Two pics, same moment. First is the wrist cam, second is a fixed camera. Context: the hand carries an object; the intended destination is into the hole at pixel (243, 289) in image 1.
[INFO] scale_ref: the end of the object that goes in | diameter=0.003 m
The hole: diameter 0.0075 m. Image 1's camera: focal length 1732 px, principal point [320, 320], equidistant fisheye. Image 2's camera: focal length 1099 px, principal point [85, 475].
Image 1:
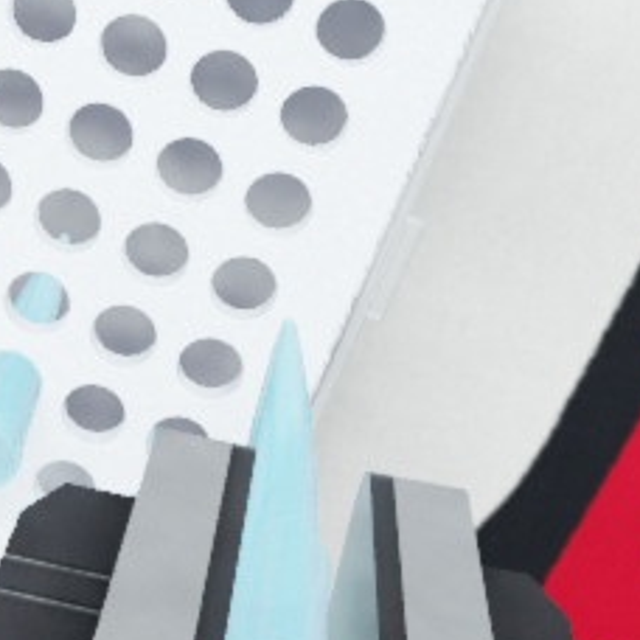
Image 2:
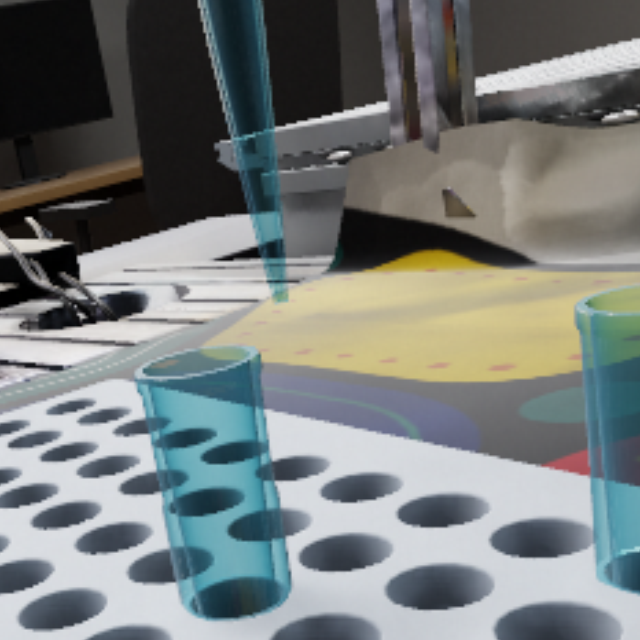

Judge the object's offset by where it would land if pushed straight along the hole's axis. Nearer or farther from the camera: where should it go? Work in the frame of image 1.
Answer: farther

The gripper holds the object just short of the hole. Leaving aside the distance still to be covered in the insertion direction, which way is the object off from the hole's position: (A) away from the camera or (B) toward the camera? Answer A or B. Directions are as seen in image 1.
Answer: B

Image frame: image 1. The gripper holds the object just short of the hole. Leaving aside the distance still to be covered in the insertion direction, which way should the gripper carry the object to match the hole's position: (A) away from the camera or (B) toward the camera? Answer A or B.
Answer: A

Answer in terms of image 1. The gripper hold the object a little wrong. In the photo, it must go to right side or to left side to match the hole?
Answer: Left side

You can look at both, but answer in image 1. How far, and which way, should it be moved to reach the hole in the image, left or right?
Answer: 5.2 mm left
